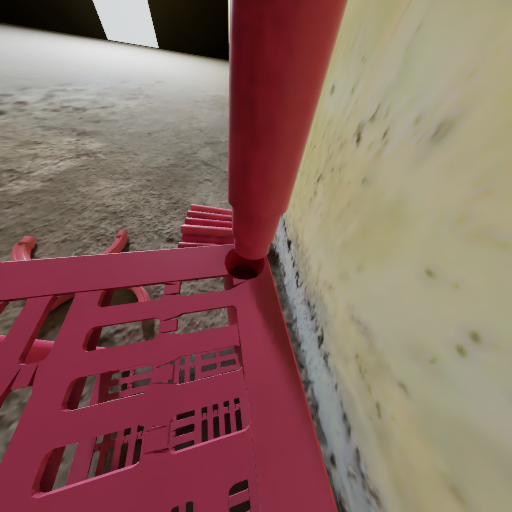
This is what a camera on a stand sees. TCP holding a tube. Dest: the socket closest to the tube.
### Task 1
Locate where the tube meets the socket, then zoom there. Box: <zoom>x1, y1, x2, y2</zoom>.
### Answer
<zoom>90, 100, 330, 340</zoom>
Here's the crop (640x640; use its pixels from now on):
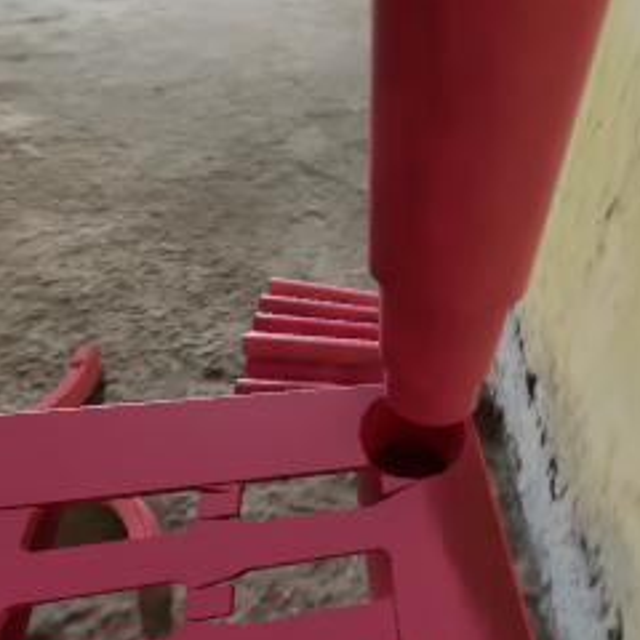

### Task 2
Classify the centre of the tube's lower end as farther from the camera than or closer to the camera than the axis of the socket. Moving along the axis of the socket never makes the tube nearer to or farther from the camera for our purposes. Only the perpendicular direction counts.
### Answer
Farther

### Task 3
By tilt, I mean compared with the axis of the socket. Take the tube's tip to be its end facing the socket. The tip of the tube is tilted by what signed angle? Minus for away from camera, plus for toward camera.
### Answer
+13°

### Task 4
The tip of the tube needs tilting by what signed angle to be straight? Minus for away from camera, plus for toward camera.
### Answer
-13°

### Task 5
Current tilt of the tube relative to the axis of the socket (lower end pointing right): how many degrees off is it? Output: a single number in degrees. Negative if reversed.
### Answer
0
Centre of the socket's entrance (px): (413, 431)
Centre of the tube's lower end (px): (430, 393)
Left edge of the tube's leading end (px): (384, 387)
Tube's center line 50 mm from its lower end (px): (480, 54)
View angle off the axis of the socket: 32°
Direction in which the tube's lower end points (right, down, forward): [-0.13, 0.73, 0.67]
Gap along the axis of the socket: 7.2 mm
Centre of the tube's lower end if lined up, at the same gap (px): (415, 410)
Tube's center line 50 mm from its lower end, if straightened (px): (480, 75)
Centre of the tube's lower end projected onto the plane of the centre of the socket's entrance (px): (427, 414)
